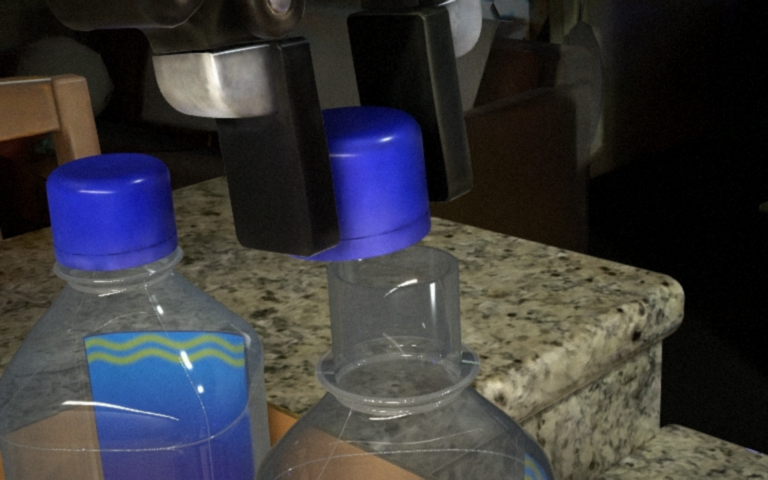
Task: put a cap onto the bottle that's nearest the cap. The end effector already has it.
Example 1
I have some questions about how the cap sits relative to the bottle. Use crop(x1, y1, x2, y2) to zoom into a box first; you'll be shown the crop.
crop(190, 60, 500, 370)
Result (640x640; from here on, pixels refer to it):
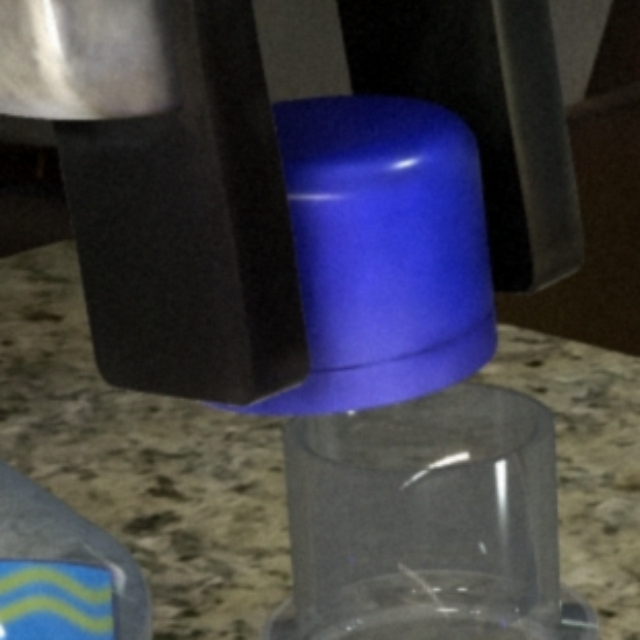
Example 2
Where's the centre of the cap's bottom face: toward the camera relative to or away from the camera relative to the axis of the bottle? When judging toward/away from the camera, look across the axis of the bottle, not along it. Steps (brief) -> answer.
Lower end at (334, 358), bottle at (418, 425)
Gap along the axis ≈ 5.6 mm
Pushed straight on, it lands at (338, 415)
Its miss has a component of 14.6 px away from the camera
Scale that way ≈ 3.69 px/mm
Offset = 14.6 / 3.69 = 4.0 mm
Answer: Away
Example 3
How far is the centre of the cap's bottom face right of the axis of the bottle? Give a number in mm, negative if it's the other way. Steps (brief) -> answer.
Lower end at (334, 358), bottle at (418, 425)
Gap along the axis ≈ 5.6 mm
Pushed straight on, it lands at (338, 415)
Its miss has a component of 79.6 px left
Scale that way ≈ 10.73 px/mm
Offset = 79.6 / 10.73 = 7.4 mm
Answer: -7.4
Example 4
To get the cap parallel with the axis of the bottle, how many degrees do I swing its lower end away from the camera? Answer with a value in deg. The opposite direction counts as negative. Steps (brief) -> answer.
Lower end at (334, 358)
20 mm back along its center line: (312, 150)
If it were straight, that would be at (322, 150)
The difference has a component of 0.0 px toward the camera
At about 2.65 px/mm, that's 0.0 / 2.65 = 0.0 mm
Its top leans asin(0.0 / 20) = 0° that way
Answer: 0
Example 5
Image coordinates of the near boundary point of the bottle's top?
(423, 475)
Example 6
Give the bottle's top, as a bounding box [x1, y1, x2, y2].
[283, 379, 555, 475]
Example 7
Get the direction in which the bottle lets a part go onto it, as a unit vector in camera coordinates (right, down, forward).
[0.05, 0.94, 0.33]
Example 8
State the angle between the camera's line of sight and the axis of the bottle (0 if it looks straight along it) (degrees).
70°
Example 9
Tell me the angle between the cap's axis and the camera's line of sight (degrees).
71°
